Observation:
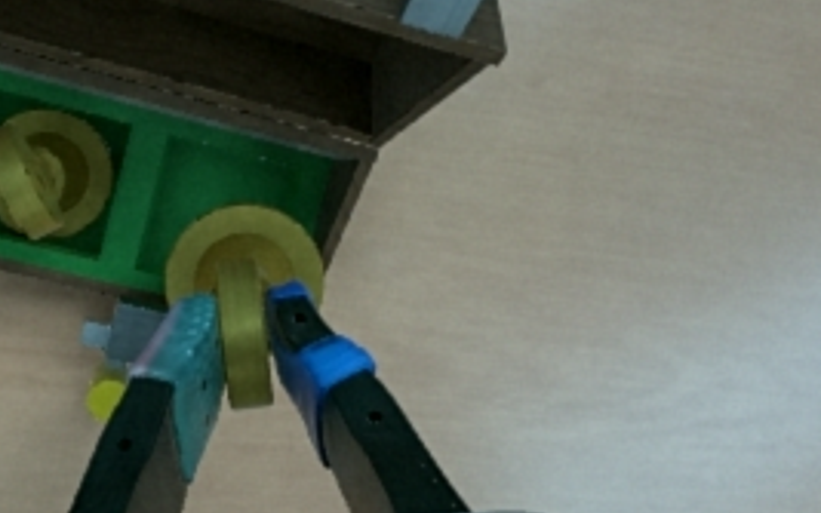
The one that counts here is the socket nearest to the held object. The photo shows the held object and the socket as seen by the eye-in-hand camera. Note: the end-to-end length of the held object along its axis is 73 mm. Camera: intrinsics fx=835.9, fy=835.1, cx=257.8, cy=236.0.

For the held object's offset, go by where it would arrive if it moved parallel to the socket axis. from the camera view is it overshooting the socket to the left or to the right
to the right

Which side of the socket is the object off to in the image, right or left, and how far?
Right, 2 mm

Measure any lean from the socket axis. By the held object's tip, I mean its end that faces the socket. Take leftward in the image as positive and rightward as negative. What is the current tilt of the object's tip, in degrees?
-7.0°

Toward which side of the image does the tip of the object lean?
Right

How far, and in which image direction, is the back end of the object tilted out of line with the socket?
7.0° to the left

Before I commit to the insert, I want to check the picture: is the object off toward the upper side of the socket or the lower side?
It's off toward the lower side in the picture.

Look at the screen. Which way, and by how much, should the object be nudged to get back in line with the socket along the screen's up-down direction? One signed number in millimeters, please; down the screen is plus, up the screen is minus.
-12 mm

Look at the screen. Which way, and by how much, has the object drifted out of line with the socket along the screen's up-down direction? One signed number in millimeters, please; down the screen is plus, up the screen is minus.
+12 mm
